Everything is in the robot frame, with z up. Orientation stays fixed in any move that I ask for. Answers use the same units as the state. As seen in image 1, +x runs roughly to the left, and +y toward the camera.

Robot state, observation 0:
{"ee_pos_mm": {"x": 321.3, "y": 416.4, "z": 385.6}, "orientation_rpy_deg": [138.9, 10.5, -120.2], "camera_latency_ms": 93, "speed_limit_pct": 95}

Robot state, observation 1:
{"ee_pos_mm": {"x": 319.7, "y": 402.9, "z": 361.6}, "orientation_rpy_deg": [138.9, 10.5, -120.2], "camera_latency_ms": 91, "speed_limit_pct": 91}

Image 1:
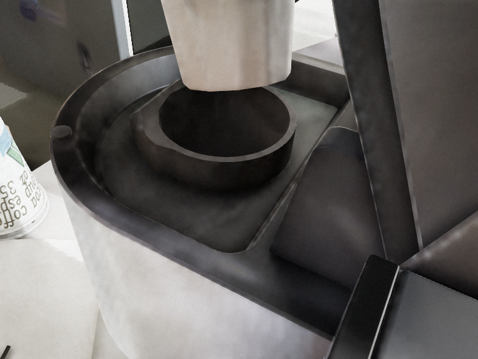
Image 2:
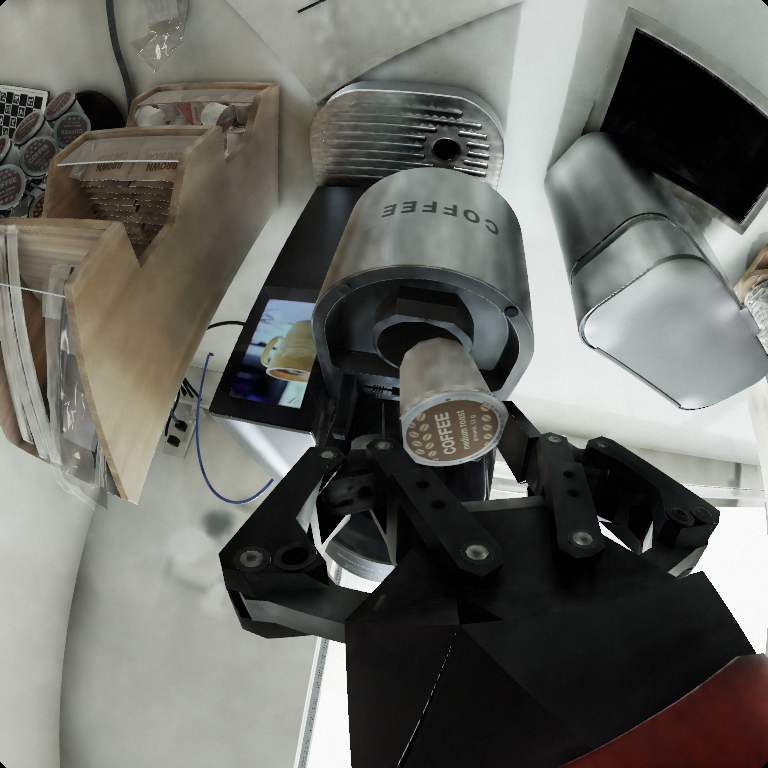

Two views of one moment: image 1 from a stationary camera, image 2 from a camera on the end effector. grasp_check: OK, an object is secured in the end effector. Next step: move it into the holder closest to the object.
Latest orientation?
[138.9, 10.5, -120.2]
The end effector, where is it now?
{"x": 319.7, "y": 402.9, "z": 361.6}
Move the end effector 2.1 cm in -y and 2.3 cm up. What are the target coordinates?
{"x": 319.7, "y": 381.9, "z": 384.6}
